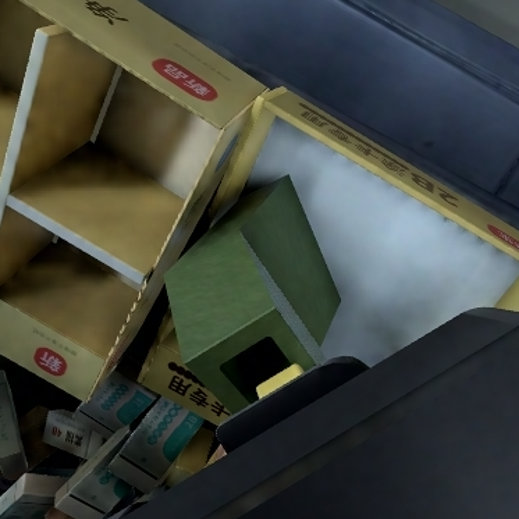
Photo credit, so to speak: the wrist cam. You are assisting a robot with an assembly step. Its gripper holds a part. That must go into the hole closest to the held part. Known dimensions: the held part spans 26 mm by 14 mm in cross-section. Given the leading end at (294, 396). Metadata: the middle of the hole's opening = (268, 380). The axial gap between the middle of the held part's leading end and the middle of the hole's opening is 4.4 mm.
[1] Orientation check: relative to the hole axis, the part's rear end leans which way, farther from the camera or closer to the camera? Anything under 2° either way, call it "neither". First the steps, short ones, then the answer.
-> If it were straight, the part would be seen about 45° from end-on
It's seen about 50° from end-on
Its rear end leans 50 - 45 = 5° farther from the camera, so its leading end points closer to the camera
Final answer: Farther
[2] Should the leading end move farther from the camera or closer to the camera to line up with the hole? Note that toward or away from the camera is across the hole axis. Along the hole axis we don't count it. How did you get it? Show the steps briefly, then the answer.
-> Leading end at (294, 396), hole at (268, 380)
Gap along the axis ≈ 4.4 mm
Pushed straight in, it lands at (290, 387)
Its miss has a component of 14.5 px farther from the camera
Scale that way ≈ 2.43 px/mm
Offset = 14.5 / 2.43 = 6.0 mm
Final answer: Closer
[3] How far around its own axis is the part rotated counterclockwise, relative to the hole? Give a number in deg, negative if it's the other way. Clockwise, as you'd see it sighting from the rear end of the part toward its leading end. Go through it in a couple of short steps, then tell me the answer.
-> Across its leading end, its midline runs from (274, 408) to (314, 384)
Matched to the hole, that would run from (274, 408) to (314, 384)
So it's rolled about 0°
Final answer: 0
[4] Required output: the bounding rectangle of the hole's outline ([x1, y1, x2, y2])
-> [217, 334, 313, 422]
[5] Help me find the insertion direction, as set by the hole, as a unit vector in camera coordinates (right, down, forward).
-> [-0.35, -0.51, 0.78]
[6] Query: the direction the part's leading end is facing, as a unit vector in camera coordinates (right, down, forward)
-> [-0.37, -0.58, 0.73]
